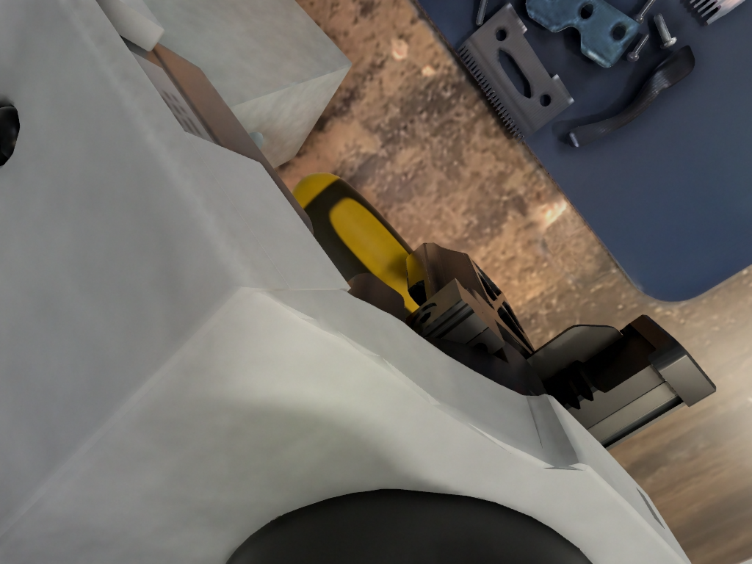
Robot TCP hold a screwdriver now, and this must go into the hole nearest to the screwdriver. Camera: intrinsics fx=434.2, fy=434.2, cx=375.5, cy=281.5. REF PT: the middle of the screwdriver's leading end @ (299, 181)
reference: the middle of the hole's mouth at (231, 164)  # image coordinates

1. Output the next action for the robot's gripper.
Move the screwdriver 12 mm to the left and 14 mm toward the viewer. Then guide it straight in.
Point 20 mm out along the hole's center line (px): (276, 211)
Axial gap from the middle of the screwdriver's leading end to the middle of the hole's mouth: 15 mm
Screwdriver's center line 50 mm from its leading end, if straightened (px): (398, 285)
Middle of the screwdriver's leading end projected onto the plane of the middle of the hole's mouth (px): (268, 148)
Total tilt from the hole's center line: 1°
